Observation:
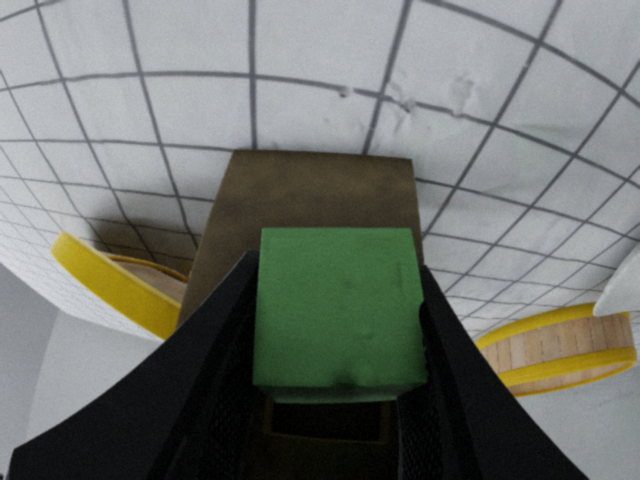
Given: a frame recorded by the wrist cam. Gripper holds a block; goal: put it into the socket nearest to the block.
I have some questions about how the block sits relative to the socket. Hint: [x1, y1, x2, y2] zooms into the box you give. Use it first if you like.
[160, 110, 520, 470]
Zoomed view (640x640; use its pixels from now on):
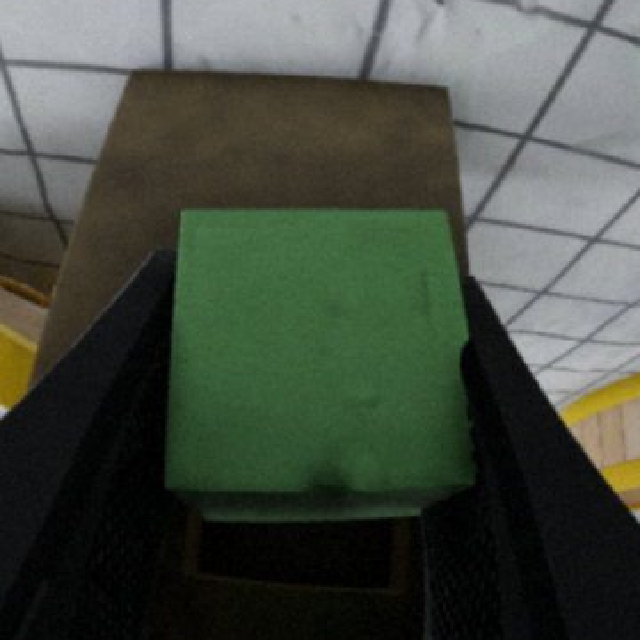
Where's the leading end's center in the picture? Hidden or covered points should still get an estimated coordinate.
[311, 414]
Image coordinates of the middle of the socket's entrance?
[302, 477]
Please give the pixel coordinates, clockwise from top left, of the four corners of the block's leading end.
[212, 318], [402, 315], [422, 515], [205, 521]
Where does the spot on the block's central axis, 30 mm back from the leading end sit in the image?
[323, 343]
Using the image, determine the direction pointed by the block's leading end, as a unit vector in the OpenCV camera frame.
[0.00, 0.56, 0.83]
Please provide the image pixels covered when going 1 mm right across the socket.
6.4
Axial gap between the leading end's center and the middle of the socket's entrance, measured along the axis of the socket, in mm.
Can't tell exactly when looking along the axis: about 0 to 7 mm. A look from the side would help.
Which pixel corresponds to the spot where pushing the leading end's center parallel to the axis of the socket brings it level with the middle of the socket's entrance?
[311, 415]
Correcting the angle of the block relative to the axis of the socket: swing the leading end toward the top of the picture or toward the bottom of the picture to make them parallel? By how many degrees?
Up, 1°
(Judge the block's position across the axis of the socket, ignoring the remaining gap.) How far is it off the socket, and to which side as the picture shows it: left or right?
1.6 mm to the right
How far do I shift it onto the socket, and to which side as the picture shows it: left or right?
1.6 mm to the left
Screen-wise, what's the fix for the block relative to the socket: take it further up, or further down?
Take it further down on the screen.
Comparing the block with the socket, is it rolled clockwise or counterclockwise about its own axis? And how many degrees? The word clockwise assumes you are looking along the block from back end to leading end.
Counterclockwise, 6°
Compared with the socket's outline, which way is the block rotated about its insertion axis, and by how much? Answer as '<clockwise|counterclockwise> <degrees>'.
counterclockwise 6
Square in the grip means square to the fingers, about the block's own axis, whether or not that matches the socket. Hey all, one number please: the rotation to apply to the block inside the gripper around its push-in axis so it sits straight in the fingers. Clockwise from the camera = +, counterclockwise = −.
6°
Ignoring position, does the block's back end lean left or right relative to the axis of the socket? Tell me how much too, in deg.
Right, 1°
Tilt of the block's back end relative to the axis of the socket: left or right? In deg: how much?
Right, 1°
